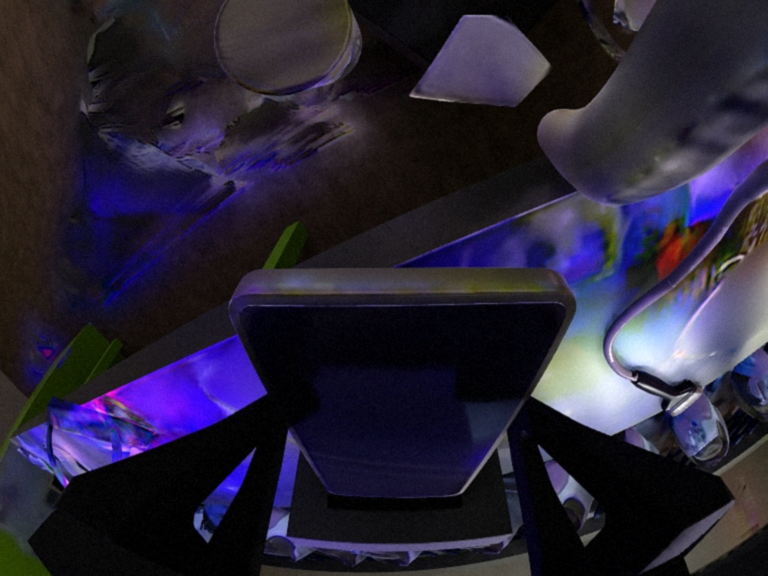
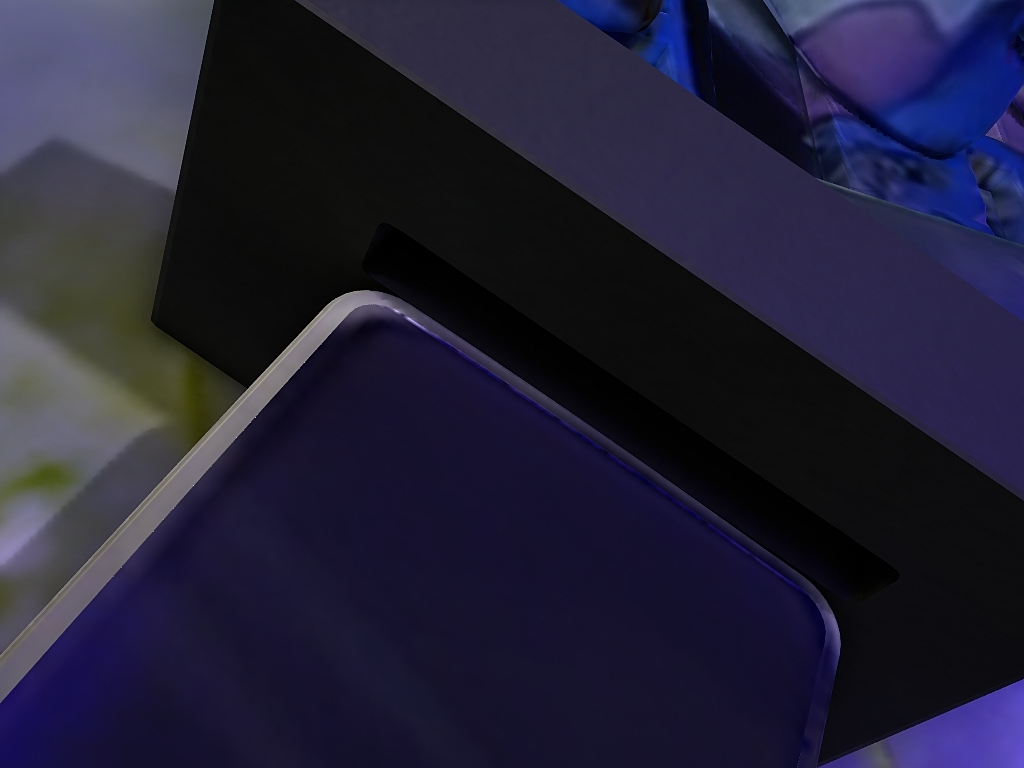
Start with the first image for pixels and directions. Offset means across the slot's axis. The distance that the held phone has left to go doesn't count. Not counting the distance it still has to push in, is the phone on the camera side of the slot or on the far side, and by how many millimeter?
On the far side, 7 mm.
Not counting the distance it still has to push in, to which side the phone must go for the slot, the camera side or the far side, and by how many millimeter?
To the camera side, 7 mm.
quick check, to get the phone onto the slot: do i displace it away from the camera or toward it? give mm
toward the camera, 7 mm
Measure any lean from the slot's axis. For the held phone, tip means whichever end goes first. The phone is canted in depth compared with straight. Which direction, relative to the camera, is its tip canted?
Away from the camera
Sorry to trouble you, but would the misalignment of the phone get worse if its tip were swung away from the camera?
Yes
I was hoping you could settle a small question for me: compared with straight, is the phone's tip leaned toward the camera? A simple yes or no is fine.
No
